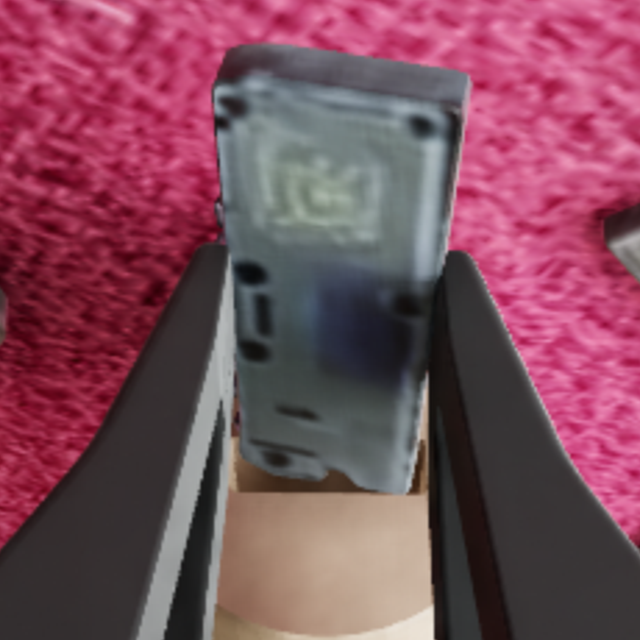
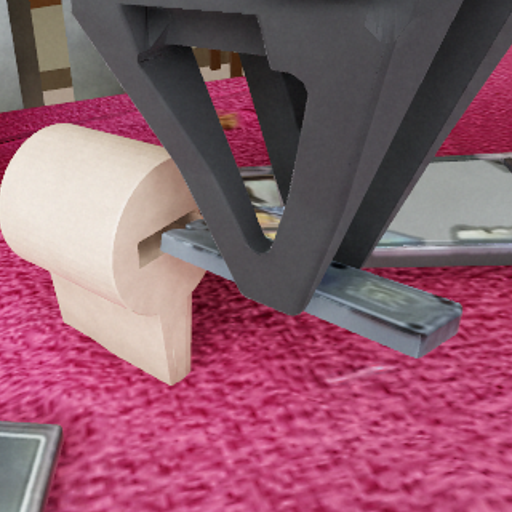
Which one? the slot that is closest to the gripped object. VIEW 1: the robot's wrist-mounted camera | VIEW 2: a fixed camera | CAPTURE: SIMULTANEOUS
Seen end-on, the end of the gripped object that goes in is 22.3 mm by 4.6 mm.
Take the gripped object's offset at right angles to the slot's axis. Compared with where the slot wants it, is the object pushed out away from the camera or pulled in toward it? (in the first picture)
Pulled in
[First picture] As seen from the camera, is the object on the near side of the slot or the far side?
near
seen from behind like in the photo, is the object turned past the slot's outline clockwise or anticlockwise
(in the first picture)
clockwise
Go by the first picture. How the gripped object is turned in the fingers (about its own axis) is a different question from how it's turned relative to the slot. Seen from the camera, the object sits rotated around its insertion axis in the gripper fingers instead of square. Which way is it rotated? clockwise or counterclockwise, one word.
clockwise
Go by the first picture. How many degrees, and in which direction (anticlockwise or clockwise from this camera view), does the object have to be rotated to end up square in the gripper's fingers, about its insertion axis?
11.4°, anticlockwise
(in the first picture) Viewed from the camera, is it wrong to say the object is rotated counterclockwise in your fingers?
Yes
